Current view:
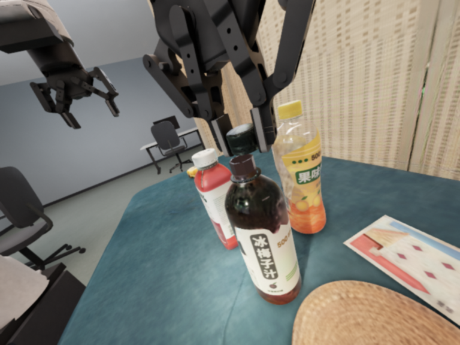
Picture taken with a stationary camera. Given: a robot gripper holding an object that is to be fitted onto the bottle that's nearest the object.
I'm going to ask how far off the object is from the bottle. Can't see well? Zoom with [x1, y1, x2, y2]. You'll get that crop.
[180, 100, 280, 200]
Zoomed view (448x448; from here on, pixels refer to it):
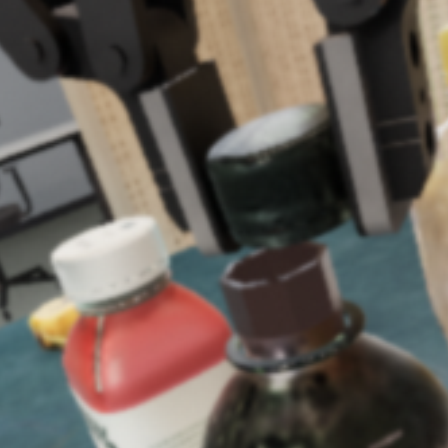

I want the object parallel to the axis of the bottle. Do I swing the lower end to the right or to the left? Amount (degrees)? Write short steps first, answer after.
Lower end at (299, 213)
10 mm back along its center line: (285, 170)
If it were straight, that would be at (287, 167)
The difference has a component of 2.4 px to the left
At about 5.01 px/mm, that's 2.4 / 5.01 = 0.5 mm
Its upper end leans asin(0.5 / 10) = 3° that way, so its lower end points to the right
So: left, 3°

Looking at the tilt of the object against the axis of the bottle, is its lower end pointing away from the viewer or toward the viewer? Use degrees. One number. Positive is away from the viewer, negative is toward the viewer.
6

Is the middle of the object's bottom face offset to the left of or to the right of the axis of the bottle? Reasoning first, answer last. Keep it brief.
Lower end at (299, 213), bottle at (272, 262)
Gap along the axis ≈ 8.3 mm
Pushed straight on, it lands at (309, 250)
Its miss has a component of 39.0 px to the right
Scale that way ≈ 4.73 px/mm
Offset = 39.0 / 4.73 = 8.2 mm
So: right
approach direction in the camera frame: [0.30, 0.87, 0.38]
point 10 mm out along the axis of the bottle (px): (259, 218)
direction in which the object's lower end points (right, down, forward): [0.34, 0.81, 0.48]
